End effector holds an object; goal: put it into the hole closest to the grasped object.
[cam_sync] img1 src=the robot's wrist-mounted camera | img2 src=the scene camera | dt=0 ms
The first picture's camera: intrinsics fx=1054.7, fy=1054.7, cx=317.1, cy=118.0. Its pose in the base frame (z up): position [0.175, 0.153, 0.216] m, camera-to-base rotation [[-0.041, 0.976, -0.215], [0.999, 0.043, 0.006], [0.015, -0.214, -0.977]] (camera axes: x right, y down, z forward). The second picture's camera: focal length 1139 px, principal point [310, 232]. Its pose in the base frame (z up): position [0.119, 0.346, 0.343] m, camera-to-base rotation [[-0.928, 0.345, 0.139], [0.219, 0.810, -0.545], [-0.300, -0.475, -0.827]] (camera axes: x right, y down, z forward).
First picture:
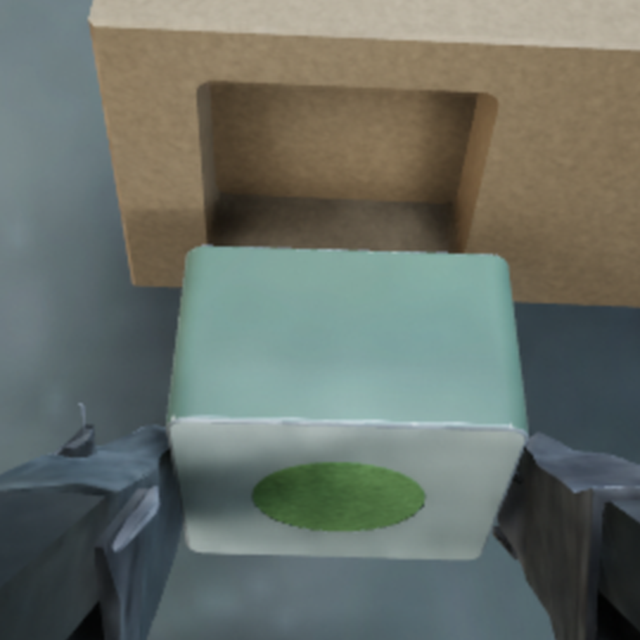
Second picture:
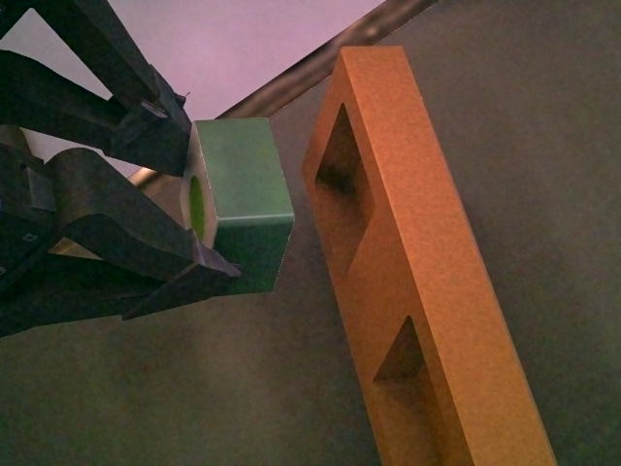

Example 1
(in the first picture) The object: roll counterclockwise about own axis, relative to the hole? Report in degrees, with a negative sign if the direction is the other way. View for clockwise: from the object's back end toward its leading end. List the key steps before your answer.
Across its leading end, its midline runs from [195, 328] to [487, 336]
Matched to the hole, that would run from [194, 327] to [487, 337]
So it's rolled about 0°
=> 0
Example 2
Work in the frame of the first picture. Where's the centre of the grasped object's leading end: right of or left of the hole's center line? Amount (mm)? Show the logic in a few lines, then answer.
Leading end at [341, 332], hole at [340, 184]
Gap along the axis ≈ 21.3 mm
Pushed straight in, it lands at [343, 201]
Its miss has a component of 2.4 px right
Scale that way ≈ 7.17 px/mm
Offset = 2.4 / 7.17 = 0.3 mm
=> right, 0.3 mm
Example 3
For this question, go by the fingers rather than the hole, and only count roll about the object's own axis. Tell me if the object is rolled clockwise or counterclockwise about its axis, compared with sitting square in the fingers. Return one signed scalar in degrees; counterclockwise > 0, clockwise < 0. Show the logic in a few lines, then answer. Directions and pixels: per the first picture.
Across its leading end, its midline runs from [195, 328] to [487, 336]
Square in the fingers, that would run from [195, 329] to [487, 335]
So it's rolled about 1° clockwise
=> -1
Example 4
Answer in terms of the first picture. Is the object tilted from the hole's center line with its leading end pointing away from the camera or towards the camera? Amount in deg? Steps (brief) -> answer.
If it were straight, the object would be seen about 58° from end-on
It's seen about 59° from end-on
Its back end leans 59 - 58 = 1° away from the camera, so its leading end points towards the camera
=> towards, 1°
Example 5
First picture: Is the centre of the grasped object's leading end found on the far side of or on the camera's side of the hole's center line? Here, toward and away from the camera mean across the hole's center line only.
far side
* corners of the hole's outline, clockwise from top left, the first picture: [195, 80], [501, 93], [460, 270], [208, 260]
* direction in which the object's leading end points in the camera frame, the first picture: [0.02, -0.74, 0.67]
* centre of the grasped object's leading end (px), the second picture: [270, 205]
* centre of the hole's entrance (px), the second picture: [342, 193]
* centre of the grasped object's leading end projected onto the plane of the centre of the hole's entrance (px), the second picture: [340, 201]
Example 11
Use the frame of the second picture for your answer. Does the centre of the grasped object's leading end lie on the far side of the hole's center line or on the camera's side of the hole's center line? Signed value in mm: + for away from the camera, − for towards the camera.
2.6
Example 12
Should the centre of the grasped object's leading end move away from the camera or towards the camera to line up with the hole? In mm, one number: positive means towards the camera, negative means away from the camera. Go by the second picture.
2.6
